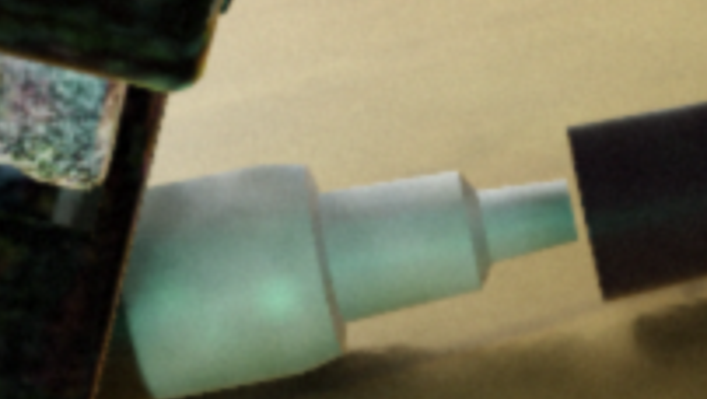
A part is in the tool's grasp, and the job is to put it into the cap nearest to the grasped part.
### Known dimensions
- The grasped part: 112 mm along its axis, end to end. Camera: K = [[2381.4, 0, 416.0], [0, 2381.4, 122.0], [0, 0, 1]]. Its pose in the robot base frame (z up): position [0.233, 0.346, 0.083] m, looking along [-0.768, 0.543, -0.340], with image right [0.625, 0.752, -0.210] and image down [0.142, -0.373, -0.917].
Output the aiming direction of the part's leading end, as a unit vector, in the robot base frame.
[0.61, 0.79, -0.01]
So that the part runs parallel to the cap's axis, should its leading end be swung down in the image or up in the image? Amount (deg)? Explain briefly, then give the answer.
Leading end at (572, 210)
30 mm back along its center line: (208, 283)
If it were straight, that would be at (209, 286)
The difference has a component of 3.2 px up in the image
At about 12.35 px/mm, that's 3.2 / 12.35 = 0.3 mm
Its back end leans asin(0.3 / 30) = 1° that way, so its leading end points down in the image
So: Up, 1°
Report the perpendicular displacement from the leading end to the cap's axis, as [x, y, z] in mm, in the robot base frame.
[1.6, -1.3, 0.2]
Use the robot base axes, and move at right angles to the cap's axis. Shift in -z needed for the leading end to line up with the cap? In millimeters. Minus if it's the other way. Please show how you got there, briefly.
Move down in the image ≈ 0.6 mm, along [0.31, -0.24, -0.92]
Move away from the camera ≈ -2.0 mm, along [-0.73, 0.57, -0.39]
z: 0.6 × -0.92 + -2.0 × -0.39 = 0.2 mm
So: -0.2
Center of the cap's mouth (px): (584, 215)
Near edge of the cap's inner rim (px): (585, 214)
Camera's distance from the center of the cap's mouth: 19.1 cm
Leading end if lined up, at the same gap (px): (573, 217)
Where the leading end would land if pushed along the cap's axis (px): (583, 208)
